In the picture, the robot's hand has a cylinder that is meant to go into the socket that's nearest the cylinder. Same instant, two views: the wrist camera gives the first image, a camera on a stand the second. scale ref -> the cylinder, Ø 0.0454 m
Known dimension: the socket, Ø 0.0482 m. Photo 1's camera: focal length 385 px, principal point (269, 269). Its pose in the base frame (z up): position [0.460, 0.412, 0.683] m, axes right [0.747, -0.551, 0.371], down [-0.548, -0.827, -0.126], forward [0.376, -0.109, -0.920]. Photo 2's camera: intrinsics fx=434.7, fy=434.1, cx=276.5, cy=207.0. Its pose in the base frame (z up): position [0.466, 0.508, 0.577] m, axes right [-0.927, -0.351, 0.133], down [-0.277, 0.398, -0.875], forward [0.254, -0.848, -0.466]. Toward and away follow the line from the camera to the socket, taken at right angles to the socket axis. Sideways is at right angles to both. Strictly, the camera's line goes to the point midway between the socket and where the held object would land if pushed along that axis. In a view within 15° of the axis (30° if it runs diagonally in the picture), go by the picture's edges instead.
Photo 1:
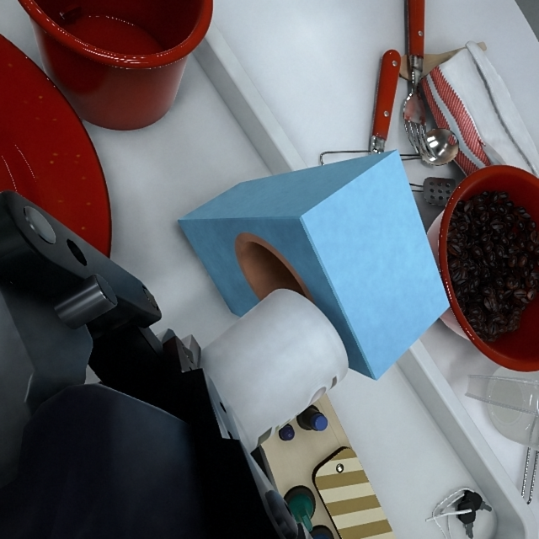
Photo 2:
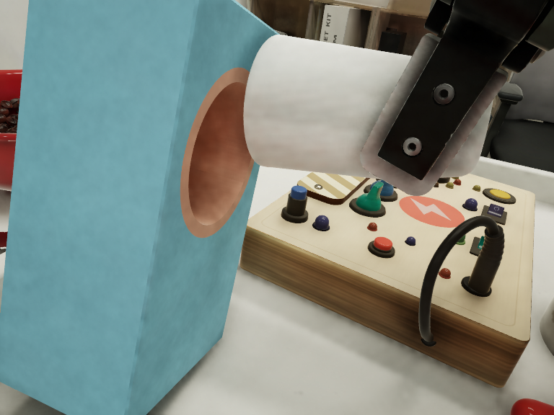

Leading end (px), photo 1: (305, 335)
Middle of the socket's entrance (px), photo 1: (274, 287)
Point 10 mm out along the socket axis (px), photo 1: (257, 299)
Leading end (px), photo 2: (272, 103)
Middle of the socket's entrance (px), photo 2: (226, 155)
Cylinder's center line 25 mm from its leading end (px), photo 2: (340, 112)
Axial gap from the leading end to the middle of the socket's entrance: 6.2 mm
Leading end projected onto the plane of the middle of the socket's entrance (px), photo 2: (256, 99)
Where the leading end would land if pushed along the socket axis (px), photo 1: (316, 326)
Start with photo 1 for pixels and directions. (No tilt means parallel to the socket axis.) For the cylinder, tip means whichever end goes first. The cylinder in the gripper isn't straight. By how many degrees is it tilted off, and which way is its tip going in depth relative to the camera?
7°, tip away from the camera
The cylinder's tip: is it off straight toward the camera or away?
Away, by 7°.
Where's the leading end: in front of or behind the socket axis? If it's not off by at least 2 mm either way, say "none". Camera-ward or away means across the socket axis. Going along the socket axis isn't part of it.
In front
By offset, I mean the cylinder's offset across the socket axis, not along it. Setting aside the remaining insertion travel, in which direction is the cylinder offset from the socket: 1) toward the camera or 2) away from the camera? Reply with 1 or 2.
1
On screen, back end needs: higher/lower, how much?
Lower, 2°
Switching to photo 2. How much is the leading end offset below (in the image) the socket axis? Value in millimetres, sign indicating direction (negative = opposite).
-21.3
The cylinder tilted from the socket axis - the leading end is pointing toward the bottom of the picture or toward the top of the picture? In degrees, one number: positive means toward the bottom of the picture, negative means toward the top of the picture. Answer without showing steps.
4
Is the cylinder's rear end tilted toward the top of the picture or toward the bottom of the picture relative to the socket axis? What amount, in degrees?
Up, 4 degrees
